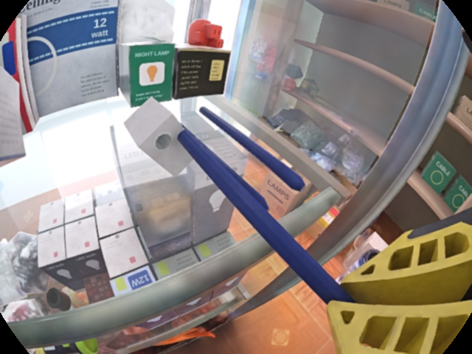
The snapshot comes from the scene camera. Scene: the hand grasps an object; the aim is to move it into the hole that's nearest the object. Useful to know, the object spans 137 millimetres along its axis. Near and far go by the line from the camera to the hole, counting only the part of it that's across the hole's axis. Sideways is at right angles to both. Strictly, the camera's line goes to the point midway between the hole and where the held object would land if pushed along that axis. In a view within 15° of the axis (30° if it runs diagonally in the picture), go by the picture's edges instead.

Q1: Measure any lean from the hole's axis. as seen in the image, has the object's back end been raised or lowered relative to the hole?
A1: it's been lowered.

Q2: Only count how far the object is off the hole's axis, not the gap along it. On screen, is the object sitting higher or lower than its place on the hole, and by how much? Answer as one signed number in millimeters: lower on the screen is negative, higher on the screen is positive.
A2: +9.8 mm

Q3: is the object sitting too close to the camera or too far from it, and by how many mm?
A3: too far from the camera, 5.3 mm

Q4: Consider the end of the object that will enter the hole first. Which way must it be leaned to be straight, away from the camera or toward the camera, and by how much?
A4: Away from the camera, 9°

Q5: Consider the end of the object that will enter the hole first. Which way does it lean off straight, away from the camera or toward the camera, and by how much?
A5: Toward the camera, 9°
